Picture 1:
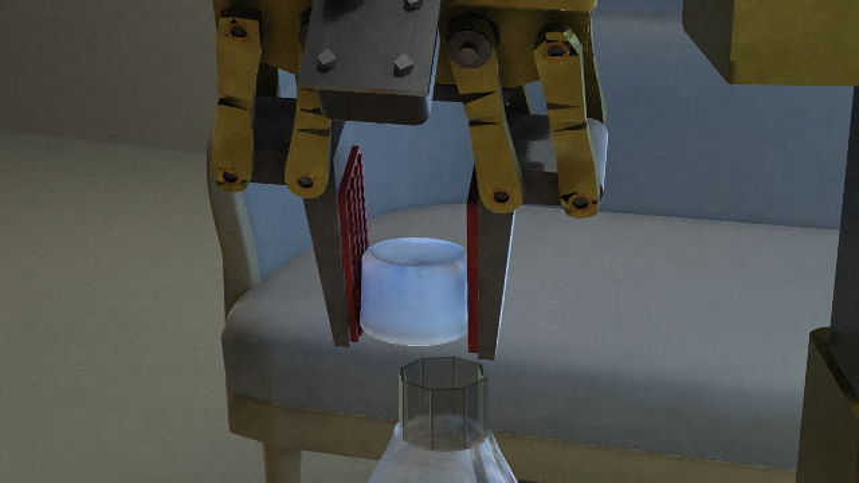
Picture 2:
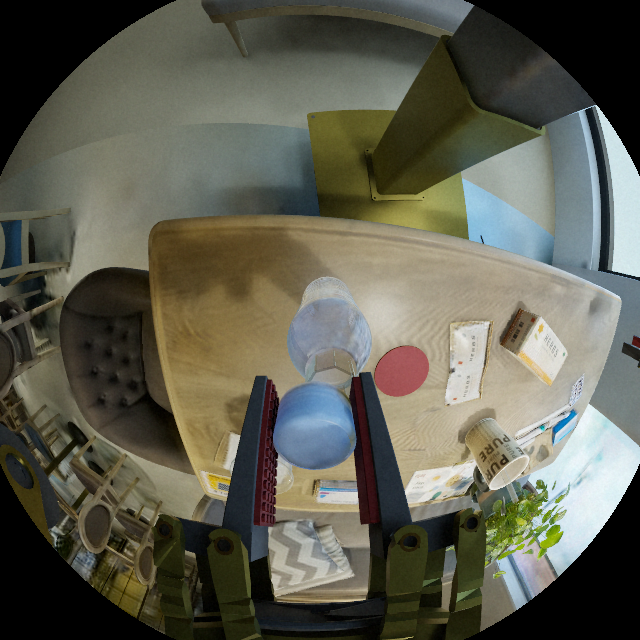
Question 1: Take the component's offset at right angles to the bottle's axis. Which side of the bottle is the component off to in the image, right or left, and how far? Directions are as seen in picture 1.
Left, 8 mm
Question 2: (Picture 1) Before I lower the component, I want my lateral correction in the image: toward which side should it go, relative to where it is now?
The right.
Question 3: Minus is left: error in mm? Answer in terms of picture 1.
-8 mm
